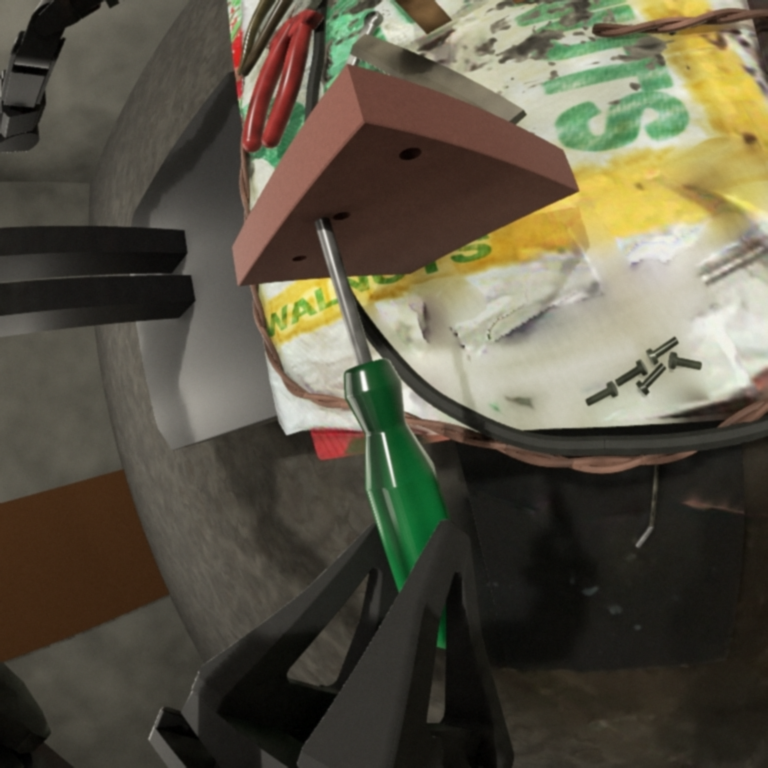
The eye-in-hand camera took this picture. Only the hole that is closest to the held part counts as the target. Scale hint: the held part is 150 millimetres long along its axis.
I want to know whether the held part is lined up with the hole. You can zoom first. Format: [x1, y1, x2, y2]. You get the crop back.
[270, 200, 400, 330]
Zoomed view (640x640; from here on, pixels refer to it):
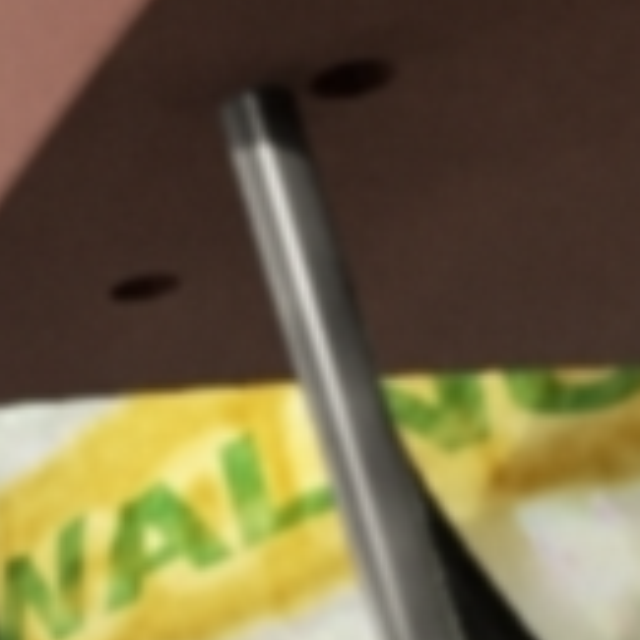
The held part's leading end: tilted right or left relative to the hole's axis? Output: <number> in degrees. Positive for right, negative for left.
-4.4
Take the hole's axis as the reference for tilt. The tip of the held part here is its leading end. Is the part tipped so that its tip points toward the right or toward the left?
Its tip points toward the left.
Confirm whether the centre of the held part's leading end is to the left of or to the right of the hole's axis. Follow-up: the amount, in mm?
left, 6.5 mm
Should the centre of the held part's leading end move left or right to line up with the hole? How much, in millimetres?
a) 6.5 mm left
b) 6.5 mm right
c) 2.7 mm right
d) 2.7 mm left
b
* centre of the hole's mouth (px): [352, 79]
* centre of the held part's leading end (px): [255, 98]
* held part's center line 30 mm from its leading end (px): [382, 518]
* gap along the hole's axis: 0.5 mm
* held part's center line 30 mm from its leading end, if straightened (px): [347, 528]
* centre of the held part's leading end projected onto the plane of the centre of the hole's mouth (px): [254, 91]
